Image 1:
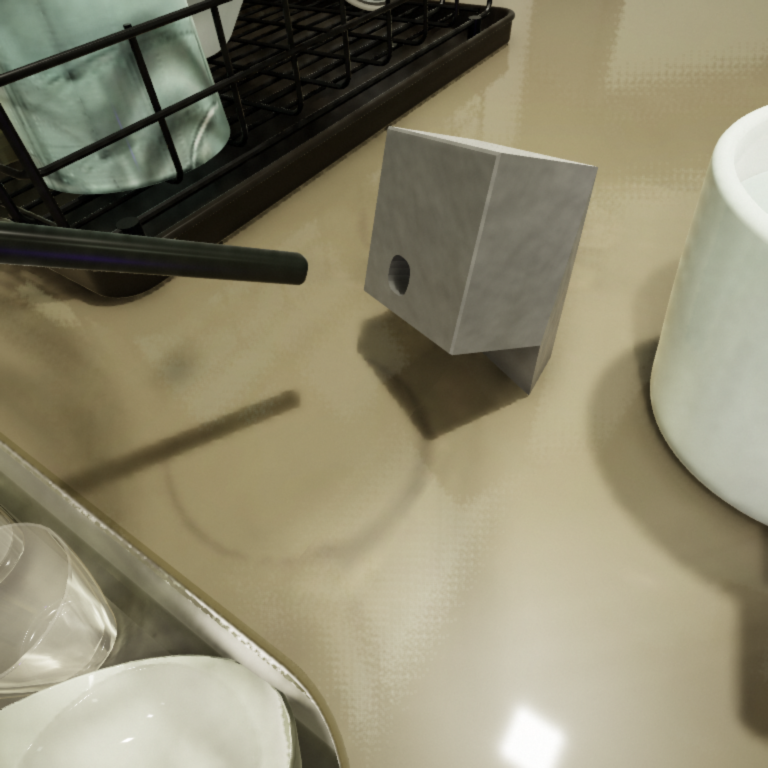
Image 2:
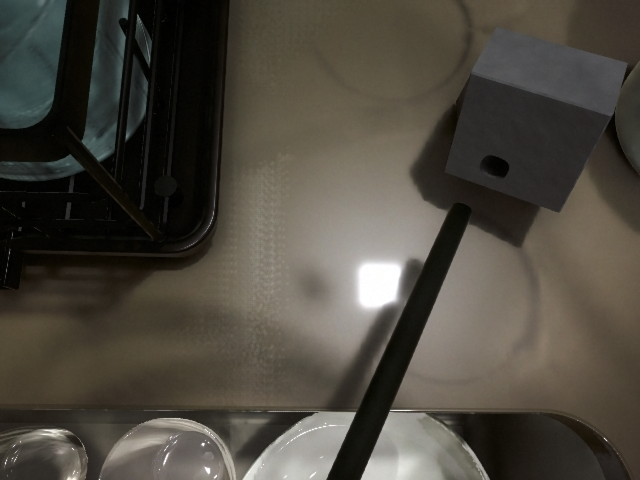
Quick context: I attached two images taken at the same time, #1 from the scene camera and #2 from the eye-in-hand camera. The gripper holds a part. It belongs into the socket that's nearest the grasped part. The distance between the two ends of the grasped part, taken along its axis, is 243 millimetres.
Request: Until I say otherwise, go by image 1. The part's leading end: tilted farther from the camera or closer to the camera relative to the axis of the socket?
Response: farther
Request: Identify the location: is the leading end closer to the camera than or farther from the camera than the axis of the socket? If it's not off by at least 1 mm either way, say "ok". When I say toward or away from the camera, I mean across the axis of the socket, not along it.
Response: farther
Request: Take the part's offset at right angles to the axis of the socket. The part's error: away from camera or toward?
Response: Away from the camera.
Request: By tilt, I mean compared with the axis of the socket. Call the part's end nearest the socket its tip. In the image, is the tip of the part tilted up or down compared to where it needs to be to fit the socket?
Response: down
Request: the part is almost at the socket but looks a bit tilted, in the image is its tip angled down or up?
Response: its tip is angled down.
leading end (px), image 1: [303, 269]
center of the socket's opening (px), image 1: [398, 275]
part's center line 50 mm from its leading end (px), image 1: [74, 249]
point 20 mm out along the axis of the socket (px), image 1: [332, 276]
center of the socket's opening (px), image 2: [494, 167]
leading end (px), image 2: [461, 209]
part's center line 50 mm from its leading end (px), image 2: [415, 314]
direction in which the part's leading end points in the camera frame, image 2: [0.42, -0.64, 0.64]
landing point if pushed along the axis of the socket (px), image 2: [483, 162]
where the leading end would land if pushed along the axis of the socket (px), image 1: [391, 269]
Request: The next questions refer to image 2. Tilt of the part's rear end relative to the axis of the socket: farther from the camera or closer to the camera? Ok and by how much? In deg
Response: closer, 5.6 deg
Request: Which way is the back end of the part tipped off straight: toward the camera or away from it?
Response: The back end is tipped toward the camera.
